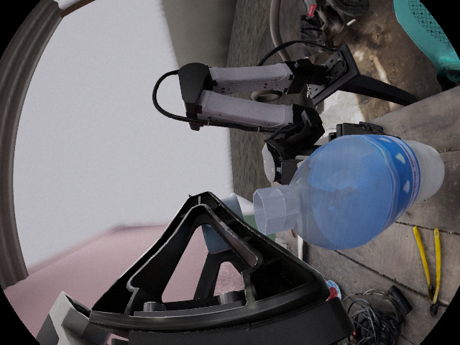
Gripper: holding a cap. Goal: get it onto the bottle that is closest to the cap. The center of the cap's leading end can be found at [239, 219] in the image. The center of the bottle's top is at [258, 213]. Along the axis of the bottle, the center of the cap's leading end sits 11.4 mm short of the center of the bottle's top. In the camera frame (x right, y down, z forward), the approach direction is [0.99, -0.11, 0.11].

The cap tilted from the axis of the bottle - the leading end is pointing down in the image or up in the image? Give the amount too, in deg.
Up, 5°

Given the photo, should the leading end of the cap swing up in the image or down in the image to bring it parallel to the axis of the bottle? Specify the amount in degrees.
Down, 5°

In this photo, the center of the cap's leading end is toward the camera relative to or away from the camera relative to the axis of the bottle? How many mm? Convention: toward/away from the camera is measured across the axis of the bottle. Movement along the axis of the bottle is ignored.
Hard to tell from this view: probably between 3.0 mm toward and 8.0 mm away. A closer look or another angle would help.

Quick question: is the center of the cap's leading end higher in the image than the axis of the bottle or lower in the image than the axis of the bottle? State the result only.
Lower

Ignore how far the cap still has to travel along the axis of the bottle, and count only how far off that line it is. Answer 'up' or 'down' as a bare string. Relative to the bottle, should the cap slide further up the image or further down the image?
up
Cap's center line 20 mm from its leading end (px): [206, 227]
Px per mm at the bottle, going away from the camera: 0.4
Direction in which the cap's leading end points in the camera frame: [0.97, -0.20, 0.12]
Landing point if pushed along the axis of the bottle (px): [258, 216]
